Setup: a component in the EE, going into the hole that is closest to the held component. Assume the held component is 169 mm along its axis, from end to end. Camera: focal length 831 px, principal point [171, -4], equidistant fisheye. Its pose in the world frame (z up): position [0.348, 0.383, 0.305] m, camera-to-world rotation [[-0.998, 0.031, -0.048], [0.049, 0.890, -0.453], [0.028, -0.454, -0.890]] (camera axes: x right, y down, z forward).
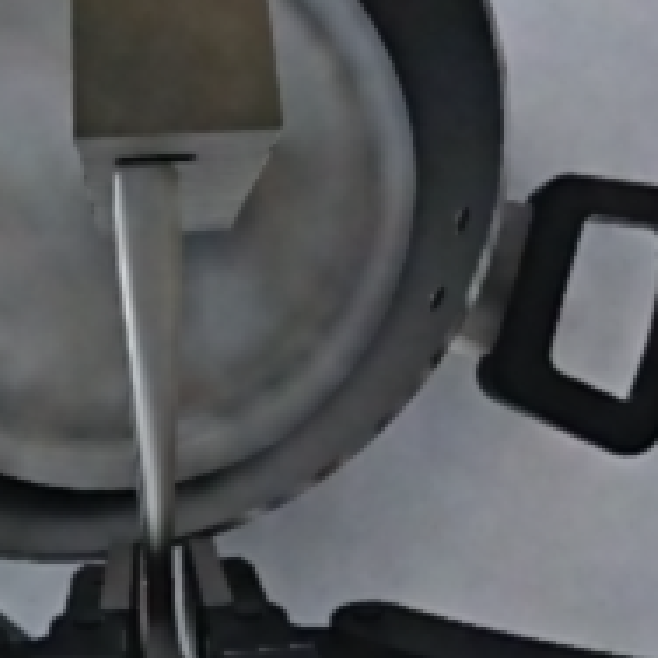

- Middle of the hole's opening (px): [155, 159]
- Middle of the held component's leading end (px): [145, 162]
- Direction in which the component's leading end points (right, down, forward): [-0.04, -0.94, 0.33]
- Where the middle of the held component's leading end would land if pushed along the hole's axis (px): [144, 153]
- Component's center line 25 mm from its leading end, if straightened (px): [151, 279]
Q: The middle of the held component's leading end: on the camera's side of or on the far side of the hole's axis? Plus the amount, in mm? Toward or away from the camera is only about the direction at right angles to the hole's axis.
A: Unclear from this view: probably between 11.0 mm to the camera's side and 1.0 mm to the far side. I'd look again from closer, or from another side.
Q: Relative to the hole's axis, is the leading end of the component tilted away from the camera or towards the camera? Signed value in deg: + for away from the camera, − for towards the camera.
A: -8
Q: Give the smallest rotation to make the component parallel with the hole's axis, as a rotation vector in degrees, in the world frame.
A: [8, 0, 1]
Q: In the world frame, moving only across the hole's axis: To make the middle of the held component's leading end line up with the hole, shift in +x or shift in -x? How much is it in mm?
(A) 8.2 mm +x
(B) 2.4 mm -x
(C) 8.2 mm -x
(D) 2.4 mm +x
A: B
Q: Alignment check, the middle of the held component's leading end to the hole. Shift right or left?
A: Right
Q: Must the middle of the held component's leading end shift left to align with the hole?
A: No
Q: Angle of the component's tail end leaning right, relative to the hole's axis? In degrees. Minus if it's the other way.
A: -1
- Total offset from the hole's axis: 5.6 mm
